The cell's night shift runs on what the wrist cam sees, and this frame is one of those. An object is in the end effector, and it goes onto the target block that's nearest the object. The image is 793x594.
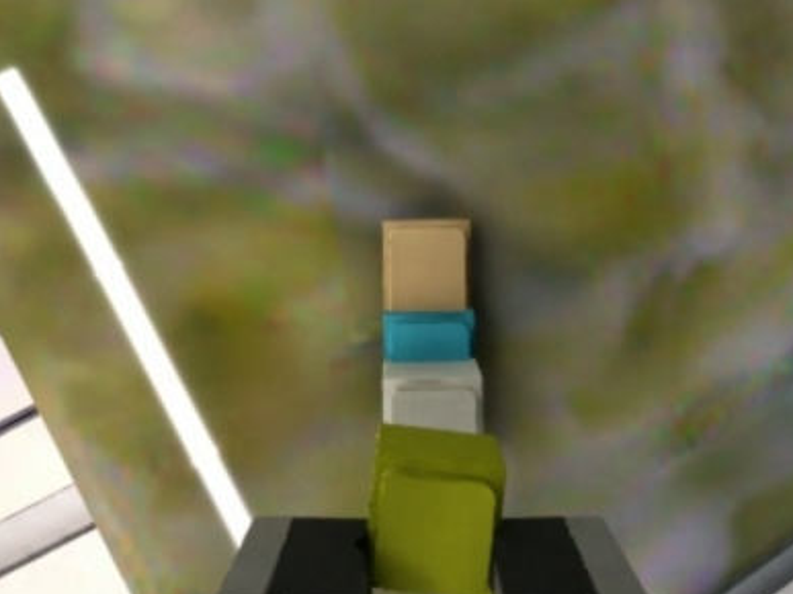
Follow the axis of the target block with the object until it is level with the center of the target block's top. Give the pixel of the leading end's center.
[427, 444]
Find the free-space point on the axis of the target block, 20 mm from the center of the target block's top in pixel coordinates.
[442, 535]
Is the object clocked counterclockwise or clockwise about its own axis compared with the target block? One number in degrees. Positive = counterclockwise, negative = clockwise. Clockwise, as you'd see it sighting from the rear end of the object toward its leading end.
-7.5
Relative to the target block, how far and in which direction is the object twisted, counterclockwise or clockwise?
It's twisted 7.5° clockwise.
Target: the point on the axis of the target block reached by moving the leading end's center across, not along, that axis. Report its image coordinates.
[439, 504]
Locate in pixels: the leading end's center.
[431, 487]
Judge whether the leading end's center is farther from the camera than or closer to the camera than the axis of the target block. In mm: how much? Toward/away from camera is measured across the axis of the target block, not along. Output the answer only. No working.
closer, 2.4 mm
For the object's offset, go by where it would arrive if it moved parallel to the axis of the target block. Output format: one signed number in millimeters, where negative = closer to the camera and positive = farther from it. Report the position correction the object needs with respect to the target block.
2.4
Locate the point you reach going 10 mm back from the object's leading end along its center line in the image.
[433, 530]
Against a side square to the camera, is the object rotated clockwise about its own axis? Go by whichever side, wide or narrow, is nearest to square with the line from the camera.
yes
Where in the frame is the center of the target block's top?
[434, 458]
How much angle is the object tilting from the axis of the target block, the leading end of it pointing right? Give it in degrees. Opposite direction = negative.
0.8
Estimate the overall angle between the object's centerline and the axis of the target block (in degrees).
0.9 deg
